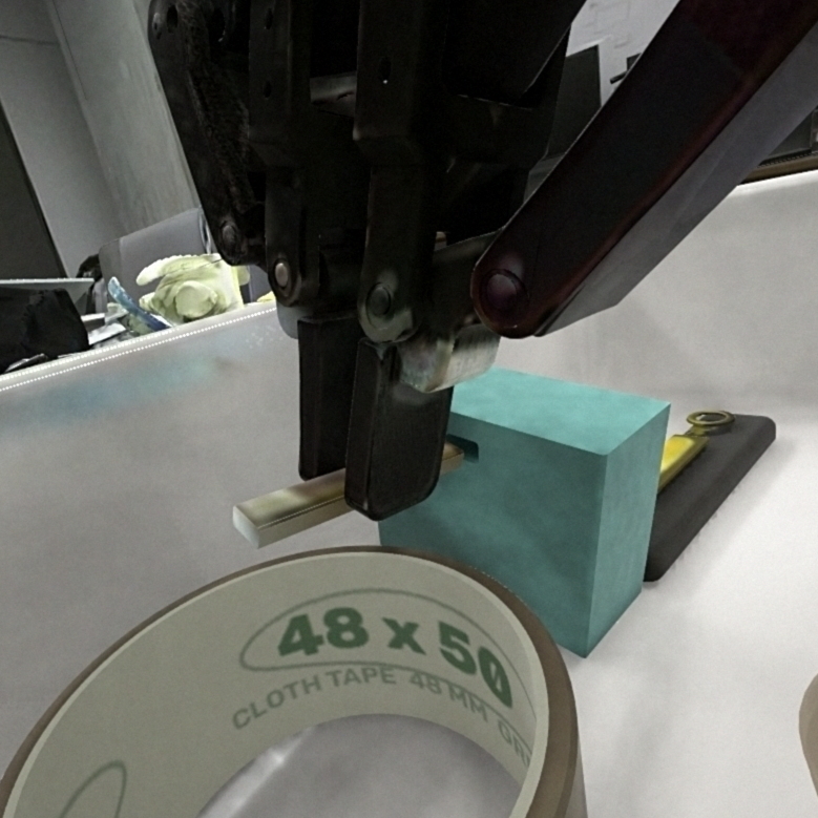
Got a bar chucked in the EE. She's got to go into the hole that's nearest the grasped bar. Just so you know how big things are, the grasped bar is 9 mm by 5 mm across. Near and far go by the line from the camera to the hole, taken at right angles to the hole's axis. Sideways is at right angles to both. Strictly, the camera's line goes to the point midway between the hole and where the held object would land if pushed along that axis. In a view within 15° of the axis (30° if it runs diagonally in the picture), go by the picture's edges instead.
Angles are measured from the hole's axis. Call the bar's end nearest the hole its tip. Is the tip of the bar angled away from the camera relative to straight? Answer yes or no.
yes
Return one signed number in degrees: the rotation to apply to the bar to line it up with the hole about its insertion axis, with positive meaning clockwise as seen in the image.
-11
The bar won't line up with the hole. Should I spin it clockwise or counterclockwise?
Spin it 11° counterclockwise.
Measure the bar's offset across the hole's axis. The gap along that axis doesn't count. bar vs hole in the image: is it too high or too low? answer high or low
high
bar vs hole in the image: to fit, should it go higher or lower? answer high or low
low
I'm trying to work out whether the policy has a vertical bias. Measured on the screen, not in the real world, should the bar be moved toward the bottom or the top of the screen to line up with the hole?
Bottom
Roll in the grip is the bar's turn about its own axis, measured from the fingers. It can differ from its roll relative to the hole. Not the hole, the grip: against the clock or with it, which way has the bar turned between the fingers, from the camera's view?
with
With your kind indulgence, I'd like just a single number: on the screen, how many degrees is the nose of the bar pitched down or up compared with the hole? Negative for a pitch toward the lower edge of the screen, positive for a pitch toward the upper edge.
-7°
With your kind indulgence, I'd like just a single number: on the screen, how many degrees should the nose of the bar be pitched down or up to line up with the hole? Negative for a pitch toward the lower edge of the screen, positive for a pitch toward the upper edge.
+7°
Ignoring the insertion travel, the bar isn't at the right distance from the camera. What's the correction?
Move it farther from the camera.
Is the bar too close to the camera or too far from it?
Too close
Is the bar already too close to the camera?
Yes
